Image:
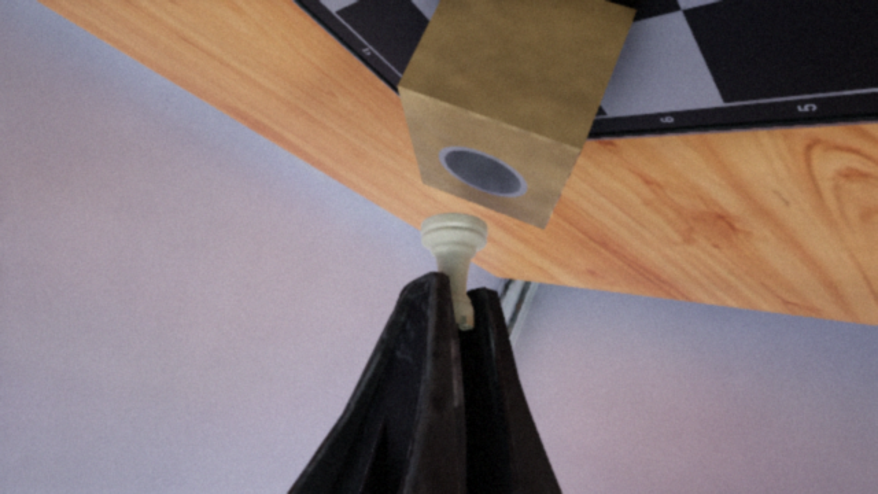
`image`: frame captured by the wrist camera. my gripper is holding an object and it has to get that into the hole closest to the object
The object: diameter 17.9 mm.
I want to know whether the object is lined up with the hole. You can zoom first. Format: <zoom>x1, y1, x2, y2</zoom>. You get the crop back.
<zoom>380, 90, 590, 300</zoom>
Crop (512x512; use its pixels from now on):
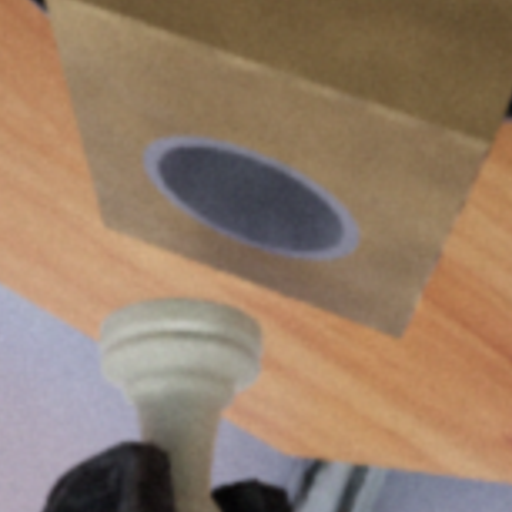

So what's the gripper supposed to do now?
Tilt the object's back end 20° left and 9° away from the camera, pivoting on its leading end. Shift the object 5.8 mm toward the camera. Then slide it straight in.
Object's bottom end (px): (181, 329)
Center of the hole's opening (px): (249, 201)
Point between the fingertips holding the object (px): (120, 500)
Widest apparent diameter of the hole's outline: 198 px
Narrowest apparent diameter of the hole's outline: 76 px
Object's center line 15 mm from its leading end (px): (177, 460)
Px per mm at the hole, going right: 9.3
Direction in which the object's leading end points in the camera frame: [0.04, -0.94, 0.34]
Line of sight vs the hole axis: 68°
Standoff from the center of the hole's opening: 14.5 mm
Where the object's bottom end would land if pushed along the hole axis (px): (231, 215)
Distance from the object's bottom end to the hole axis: 5.9 mm
